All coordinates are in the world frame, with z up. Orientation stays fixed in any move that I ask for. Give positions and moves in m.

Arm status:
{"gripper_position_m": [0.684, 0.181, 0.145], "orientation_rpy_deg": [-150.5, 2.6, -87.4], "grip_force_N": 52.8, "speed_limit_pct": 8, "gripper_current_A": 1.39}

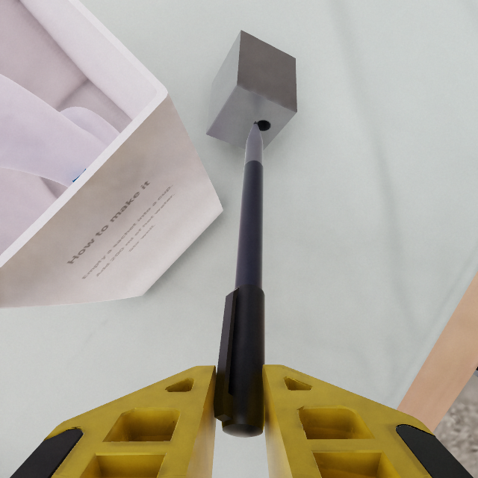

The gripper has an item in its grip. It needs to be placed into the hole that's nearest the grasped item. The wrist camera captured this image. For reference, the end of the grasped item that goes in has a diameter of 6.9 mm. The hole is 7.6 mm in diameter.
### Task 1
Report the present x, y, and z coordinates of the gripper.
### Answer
[0.684, 0.181, 0.145]
